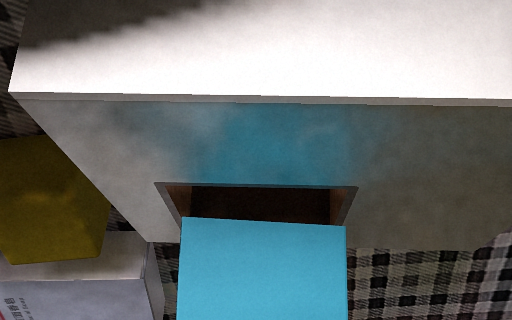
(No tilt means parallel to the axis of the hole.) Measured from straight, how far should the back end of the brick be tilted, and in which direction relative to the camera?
6°, toward the camera

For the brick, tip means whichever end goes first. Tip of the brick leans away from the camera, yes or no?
No

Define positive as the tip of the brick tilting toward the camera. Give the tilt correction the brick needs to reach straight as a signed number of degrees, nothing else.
-6
